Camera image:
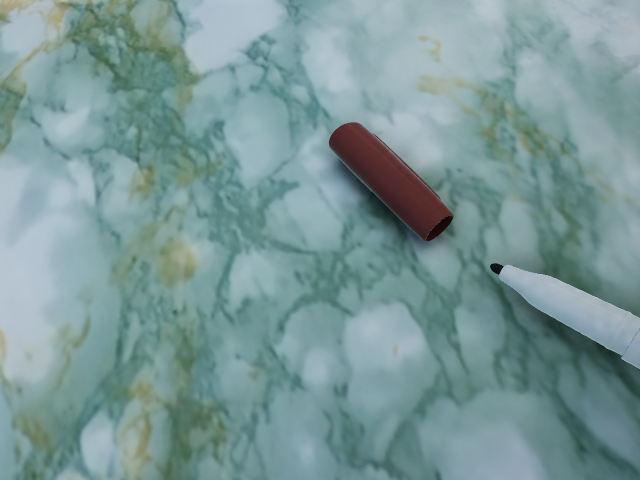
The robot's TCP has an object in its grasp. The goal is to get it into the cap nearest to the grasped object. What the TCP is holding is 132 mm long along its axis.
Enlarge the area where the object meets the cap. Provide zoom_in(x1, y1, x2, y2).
zoom_in(410, 190, 630, 410)
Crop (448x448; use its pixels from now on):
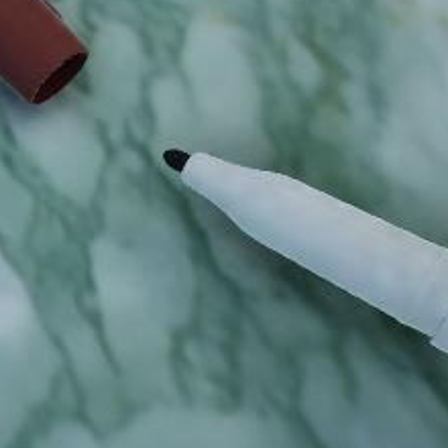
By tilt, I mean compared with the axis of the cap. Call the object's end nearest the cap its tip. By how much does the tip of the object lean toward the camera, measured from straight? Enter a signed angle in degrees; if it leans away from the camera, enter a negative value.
-8.7°
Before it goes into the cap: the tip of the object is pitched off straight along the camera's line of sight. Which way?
Away from the lens
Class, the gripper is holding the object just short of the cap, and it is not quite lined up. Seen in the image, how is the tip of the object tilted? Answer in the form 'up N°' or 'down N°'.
down 16.8°
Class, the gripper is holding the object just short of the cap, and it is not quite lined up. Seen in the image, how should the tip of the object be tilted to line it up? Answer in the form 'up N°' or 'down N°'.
up 16.8°
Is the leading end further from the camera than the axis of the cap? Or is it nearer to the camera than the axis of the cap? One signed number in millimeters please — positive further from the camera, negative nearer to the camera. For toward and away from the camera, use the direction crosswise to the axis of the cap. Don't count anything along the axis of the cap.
-2
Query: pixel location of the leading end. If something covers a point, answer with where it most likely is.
(163, 152)
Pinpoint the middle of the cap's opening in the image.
(59, 78)
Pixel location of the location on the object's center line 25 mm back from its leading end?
(376, 261)
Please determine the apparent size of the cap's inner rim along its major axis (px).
72 px
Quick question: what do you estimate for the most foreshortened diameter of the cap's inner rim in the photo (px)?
18 px
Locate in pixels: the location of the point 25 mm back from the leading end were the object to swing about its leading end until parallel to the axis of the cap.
(330, 313)
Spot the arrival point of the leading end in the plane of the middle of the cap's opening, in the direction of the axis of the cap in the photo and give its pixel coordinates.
(70, 63)
